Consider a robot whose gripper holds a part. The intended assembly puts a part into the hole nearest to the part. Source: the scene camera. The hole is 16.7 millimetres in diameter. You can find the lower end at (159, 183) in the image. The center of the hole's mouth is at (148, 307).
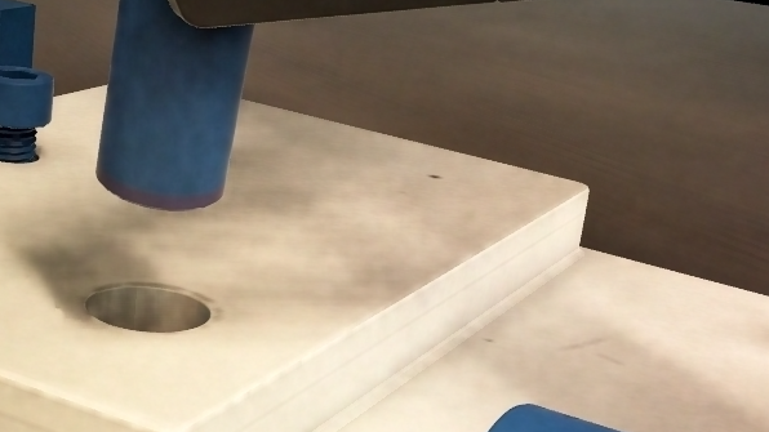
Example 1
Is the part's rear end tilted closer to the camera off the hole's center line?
Yes
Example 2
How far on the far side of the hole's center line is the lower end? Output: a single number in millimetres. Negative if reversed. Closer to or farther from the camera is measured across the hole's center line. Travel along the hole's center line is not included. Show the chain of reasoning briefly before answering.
Lower end at (159, 183), hole at (148, 307)
Gap along the axis ≈ 21.4 mm
Pushed straight in, it lands at (145, 342)
Its miss has a component of 34.2 px closer to the camera
Scale that way ≈ 2.8 px/mm
Offset = 34.2 / 2.8 = 12.2 mm
Answer: -12.2
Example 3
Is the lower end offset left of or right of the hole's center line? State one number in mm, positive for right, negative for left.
0.0
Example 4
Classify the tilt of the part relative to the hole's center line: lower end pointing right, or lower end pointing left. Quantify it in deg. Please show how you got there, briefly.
Lower end at (159, 183)
20 mm back along its center line: (184, 32)
If it were straight, that would be at (174, 24)
The difference has a component of 10.5 px right
At about 8.44 px/mm, that's 10.5 / 8.44 = 1.2 mm
Its rear end leans asin(1.2 / 20) = 3° that way, so its lower end points left
Answer: 3° left
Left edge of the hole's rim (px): (85, 302)
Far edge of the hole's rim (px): (150, 286)
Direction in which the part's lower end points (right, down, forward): [-0.20, 0.87, 0.44]
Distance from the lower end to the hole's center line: 12.2 mm
